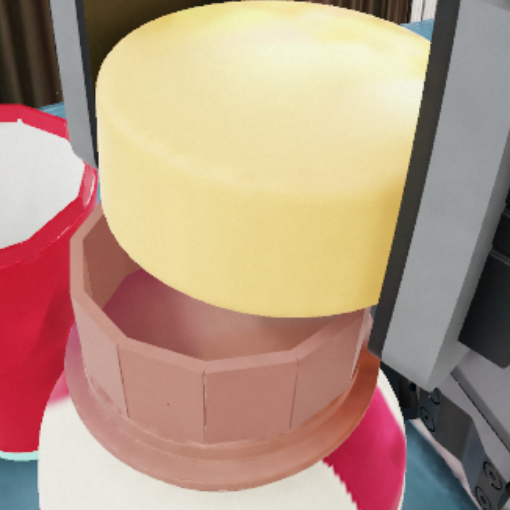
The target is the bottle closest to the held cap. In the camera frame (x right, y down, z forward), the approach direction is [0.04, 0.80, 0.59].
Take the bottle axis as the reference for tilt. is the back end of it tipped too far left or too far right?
right
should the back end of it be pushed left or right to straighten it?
left
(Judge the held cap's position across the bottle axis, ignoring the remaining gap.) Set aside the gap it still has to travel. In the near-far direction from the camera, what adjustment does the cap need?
Move it nearer the camera.
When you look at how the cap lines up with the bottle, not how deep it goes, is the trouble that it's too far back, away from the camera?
Yes
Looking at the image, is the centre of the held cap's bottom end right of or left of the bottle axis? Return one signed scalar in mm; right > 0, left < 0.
+5.3
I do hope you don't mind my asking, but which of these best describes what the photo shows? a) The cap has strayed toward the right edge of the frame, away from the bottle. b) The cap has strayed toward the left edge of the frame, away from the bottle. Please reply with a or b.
a
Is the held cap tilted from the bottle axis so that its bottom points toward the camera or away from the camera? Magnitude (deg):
1.8° toward
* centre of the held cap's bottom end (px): (274, 200)
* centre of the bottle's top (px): (223, 247)
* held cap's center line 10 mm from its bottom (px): (282, 121)
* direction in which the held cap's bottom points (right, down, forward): [0.00, 0.82, 0.57]
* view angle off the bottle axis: 47.9°
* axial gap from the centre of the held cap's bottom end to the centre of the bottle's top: 2.3 mm
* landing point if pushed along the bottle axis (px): (273, 216)
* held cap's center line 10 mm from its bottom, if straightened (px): (279, 122)
